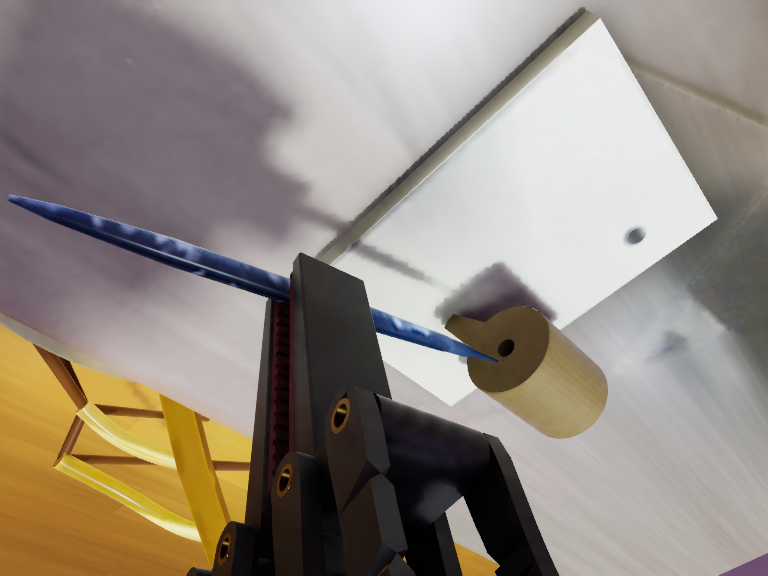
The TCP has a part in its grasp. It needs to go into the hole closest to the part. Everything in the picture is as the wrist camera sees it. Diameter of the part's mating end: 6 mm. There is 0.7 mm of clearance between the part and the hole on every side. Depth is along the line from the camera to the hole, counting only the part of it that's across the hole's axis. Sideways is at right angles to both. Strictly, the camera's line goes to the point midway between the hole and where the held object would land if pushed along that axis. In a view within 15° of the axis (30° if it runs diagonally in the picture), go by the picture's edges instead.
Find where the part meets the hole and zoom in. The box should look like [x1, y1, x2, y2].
[430, 300, 540, 410]
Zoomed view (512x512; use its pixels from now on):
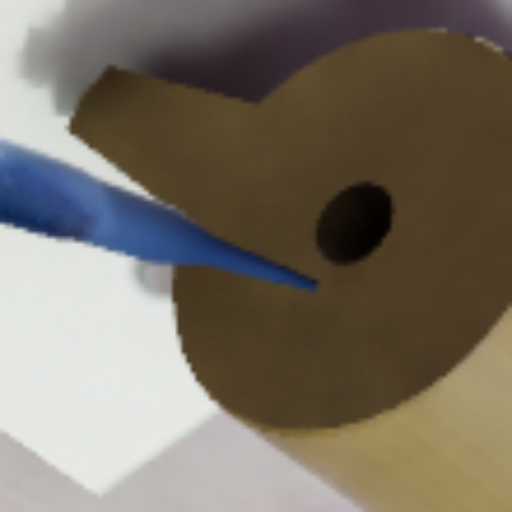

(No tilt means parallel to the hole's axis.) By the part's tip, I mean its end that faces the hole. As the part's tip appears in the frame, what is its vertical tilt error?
Tip tilted up

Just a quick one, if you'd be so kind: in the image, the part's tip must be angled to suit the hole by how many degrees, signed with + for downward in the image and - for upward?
+14°

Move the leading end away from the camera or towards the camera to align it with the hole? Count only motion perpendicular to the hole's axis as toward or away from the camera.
away

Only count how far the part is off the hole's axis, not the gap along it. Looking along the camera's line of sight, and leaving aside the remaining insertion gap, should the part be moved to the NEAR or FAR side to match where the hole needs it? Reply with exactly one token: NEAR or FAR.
FAR
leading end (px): (314, 285)
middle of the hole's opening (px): (353, 223)
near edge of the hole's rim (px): (380, 244)
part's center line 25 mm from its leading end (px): (84, 209)
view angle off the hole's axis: 45°
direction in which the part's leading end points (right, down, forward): [0.80, 0.30, 0.52]
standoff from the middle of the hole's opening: 2.3 mm
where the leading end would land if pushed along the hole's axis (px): (330, 297)
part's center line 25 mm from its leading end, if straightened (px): (126, 139)
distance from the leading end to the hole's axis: 6.8 mm
